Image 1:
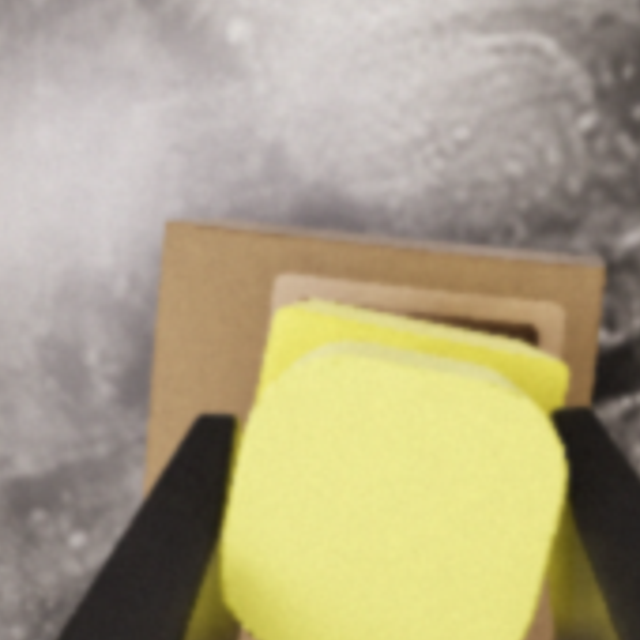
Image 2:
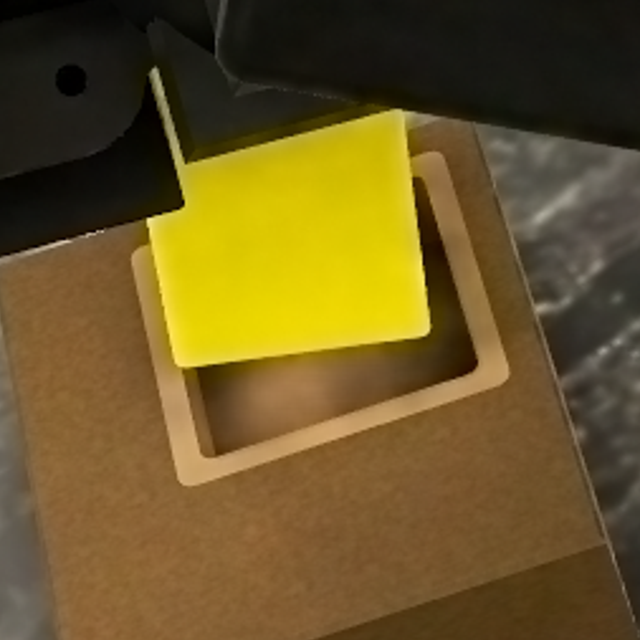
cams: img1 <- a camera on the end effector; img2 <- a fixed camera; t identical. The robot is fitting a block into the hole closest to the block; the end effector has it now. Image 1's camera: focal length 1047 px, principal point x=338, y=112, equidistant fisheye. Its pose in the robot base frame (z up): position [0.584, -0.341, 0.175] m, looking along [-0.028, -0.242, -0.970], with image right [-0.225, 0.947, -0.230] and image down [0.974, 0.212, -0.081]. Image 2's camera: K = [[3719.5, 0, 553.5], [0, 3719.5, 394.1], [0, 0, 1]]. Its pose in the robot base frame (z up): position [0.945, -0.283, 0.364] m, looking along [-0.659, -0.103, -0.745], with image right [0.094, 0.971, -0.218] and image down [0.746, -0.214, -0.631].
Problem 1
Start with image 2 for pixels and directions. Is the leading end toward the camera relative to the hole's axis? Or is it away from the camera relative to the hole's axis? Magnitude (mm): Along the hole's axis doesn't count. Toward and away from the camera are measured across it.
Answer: away, 1.9 mm

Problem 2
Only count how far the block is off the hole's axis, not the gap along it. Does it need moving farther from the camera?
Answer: No.

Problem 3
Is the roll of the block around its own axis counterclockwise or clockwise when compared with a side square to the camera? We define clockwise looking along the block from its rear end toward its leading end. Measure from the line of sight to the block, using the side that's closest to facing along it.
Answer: clockwise

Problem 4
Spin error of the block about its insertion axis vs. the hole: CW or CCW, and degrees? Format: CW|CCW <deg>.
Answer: CW 6

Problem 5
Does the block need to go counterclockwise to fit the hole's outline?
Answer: Yes

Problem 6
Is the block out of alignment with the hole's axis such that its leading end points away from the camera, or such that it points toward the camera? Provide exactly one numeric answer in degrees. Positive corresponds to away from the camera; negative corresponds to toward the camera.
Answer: -4

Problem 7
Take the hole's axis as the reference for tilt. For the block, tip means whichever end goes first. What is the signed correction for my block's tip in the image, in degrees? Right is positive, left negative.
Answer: 10°

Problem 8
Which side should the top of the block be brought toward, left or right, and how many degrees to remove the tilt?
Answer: Left, 10°

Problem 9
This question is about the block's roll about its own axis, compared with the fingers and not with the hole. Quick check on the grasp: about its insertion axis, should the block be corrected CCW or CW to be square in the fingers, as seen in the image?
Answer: CCW

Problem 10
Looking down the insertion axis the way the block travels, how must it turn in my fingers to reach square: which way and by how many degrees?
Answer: Counterclockwise, 13 degrees
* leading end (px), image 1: x=393, y=429
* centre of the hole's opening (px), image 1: x=402, y=433
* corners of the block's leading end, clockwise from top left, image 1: x=306, y=296, x=528, y=341, x=479, y=557, x=260, y=512
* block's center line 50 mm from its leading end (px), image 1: x=392, y=506
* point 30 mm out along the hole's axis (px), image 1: x=359, y=487
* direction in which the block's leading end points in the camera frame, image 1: [0.05, 0.16, 0.99]
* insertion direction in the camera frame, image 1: [0.23, 0.08, 0.97]
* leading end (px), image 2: x=295, y=271
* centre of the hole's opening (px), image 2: x=314, y=313
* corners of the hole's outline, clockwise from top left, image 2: x=157, y=260, x=422, y=172, x=480, y=370, x=202, y=461
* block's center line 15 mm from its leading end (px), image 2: x=281, y=178
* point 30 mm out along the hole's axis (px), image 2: x=248, y=153
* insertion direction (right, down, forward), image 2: [0.22, 0.63, 0.74]
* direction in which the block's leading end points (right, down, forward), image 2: [0.07, 0.74, 0.67]
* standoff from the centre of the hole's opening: 6.4 mm
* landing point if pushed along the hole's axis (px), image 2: x=309, y=304
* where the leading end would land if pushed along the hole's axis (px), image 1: x=401, y=420

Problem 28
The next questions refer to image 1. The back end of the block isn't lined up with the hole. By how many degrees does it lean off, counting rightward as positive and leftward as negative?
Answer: +10°
